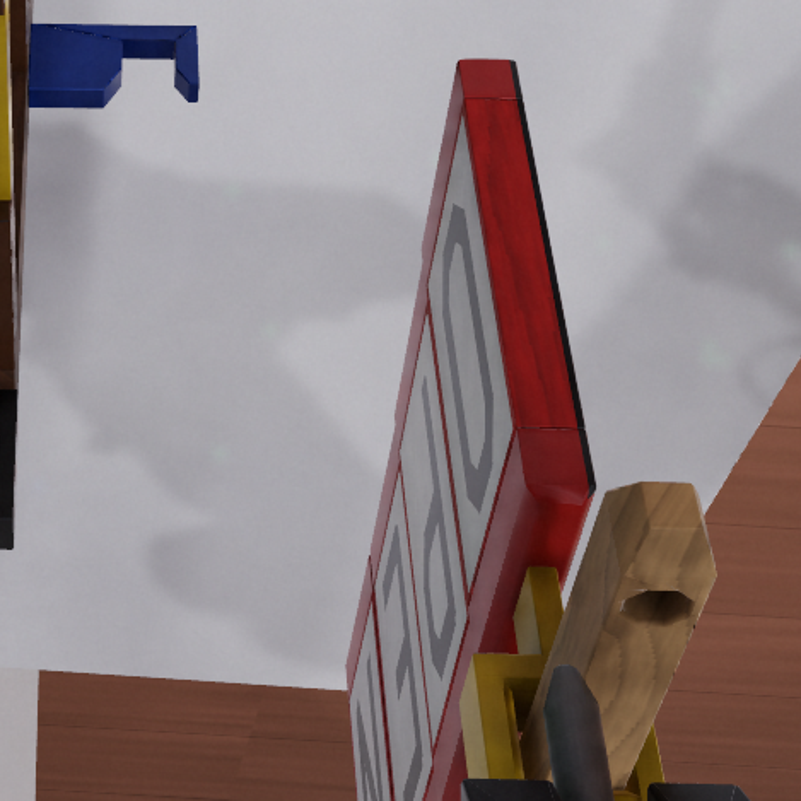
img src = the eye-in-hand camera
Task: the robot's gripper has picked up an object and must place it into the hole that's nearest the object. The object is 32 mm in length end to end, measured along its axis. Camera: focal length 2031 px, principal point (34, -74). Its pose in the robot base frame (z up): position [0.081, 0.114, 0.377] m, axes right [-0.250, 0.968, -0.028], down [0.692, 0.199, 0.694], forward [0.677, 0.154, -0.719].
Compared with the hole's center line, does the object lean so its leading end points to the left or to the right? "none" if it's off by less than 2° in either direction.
none

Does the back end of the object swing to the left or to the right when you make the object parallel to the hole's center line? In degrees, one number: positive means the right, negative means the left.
+1

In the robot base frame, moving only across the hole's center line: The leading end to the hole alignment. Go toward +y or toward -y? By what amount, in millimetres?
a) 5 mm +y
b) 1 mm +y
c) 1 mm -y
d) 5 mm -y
a

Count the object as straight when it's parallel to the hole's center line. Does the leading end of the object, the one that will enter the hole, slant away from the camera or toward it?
toward

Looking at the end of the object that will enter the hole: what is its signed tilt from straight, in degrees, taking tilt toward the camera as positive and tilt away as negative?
4°

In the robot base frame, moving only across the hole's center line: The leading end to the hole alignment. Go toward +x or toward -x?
-x

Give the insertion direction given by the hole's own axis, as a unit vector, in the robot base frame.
[0.00, 0.00, -1.00]

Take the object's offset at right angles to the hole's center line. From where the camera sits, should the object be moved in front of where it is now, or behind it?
in front

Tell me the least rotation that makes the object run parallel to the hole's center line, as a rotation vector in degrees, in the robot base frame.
[1, -4, 0]

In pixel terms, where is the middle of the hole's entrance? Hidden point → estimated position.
(656, 607)

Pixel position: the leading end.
(564, 667)

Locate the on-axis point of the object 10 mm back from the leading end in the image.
(580, 771)

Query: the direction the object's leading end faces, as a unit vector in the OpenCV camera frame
[0.02, -0.74, 0.67]

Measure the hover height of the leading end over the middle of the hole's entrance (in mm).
2 mm

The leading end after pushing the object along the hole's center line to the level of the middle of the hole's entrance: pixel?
(561, 651)

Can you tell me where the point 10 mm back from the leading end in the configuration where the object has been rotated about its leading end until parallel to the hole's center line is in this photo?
(581, 768)
